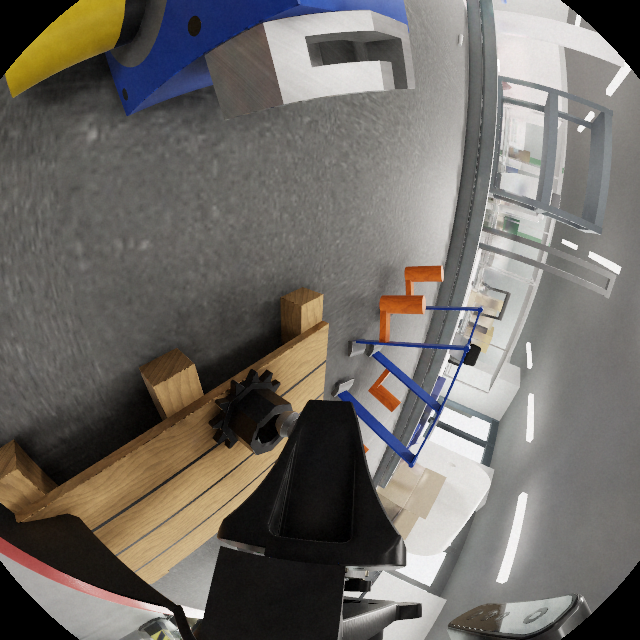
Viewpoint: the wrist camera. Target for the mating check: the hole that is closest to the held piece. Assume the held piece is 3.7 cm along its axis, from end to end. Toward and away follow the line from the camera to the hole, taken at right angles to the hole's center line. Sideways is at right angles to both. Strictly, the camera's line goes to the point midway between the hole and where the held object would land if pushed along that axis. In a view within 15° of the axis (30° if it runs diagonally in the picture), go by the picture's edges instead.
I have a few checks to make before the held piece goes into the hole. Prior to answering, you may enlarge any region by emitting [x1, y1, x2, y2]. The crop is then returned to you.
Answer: [190, 340, 320, 470]
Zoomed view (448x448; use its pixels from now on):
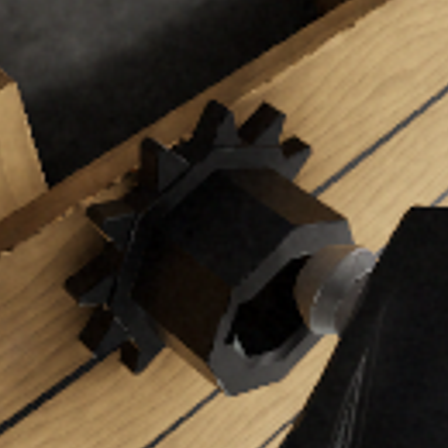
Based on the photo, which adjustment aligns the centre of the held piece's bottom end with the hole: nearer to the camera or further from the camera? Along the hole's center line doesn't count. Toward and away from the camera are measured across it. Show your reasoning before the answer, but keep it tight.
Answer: Leading end at (316, 274), hole at (282, 311)
Gap along the axis ≈ 6.3 mm
Pushed straight in, it lands at (288, 254)
Its miss has a component of 28.7 px nearer to the camera
Scale that way ≈ 2.81 px/mm
Offset = 28.7 / 2.81 = 10.2 mm
=> further
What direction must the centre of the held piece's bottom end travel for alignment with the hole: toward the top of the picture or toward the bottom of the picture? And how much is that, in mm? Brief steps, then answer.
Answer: Leading end at (316, 274), hole at (282, 311)
Gap along the axis ≈ 6.3 mm
Pushed straight in, it lands at (288, 254)
Its miss has a component of 50.1 px toward the top of the picture
Scale that way ≈ 5.8 px/mm
Offset = 50.1 / 5.8 = 8.6 mm
=> 8.6 mm down
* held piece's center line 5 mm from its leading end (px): (340, 289)
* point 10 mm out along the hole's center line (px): (324, 343)
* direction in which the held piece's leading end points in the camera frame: [-0.81, -0.32, 0.50]
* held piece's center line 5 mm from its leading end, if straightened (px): (339, 290)
